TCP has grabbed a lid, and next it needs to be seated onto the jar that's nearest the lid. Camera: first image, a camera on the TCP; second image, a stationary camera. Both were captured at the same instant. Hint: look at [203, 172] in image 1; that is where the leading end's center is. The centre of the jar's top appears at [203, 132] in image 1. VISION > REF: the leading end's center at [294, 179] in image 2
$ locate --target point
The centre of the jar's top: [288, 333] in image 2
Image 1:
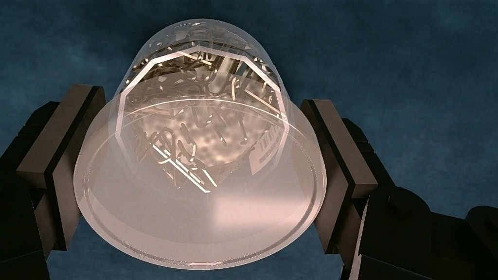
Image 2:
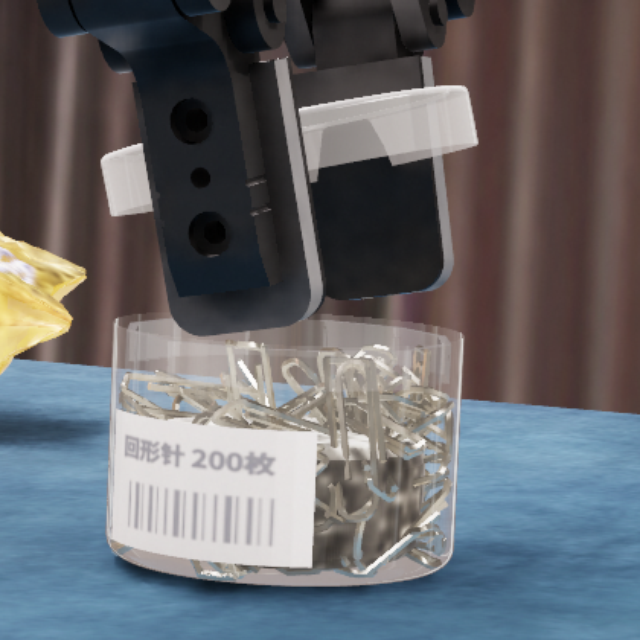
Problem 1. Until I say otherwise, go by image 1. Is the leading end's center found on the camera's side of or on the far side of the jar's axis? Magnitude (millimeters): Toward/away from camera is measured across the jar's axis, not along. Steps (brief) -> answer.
Image 1: leading end at [203, 172], jar at [203, 132]
Image 2: leading end at [294, 179], jar at [288, 333]
Let g be the gap along the axis, d the offset away from image 1's camera, and s the offset to the right in image 1
s ≈ 0.2 mm
In image 1 it looks 9.8 mm out along the axis: 0.41 g + 0.91 d = 9.8
In image 2 it looks 23.5 mm out along the axis: 1.0 g + 0.03 d - 0.09 s = 23.5
Solving: g = 23.5 mm, d = 0.2 mm
Final answer: Far side, 0.2 mm

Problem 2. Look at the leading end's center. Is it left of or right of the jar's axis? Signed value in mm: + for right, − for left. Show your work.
Leading end at [203, 172], jar at [203, 132]
Gap along the axis ≈ 23.7 mm
Pushed straight on, it lands at [204, 132]
Its miss has a component of 0.5 px right
Scale that way ≈ 3.42 px/mm
Offset = 0.5 / 3.42 = 0.1 mm
Final answer: 0.1

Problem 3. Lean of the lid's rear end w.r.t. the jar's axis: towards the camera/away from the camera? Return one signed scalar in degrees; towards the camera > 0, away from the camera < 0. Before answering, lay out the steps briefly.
Leading end at [203, 172]
10 mm back along its center line: [203, 202]
If it were straight, that would be at [203, 194]
The difference has a component of 9.2 px away from the camera
At about 3.74 px/mm, that's 9.2 / 3.74 = 2.5 mm
Its rear end leans asin(2.5 / 10) = 14° that way, so its leading end points towards the camera
Final answer: -14
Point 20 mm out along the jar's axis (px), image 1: [203, 164]
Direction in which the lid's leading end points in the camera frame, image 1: [-0.07, -0.64, 0.77]
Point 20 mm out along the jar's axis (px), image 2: [294, 203]
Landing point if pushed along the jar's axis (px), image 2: [287, 333]

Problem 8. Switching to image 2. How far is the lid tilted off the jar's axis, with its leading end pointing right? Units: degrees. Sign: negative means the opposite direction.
14

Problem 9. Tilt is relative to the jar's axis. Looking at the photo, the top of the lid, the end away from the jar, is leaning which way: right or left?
left

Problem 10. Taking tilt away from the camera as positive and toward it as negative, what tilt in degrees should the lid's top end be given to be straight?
-5°
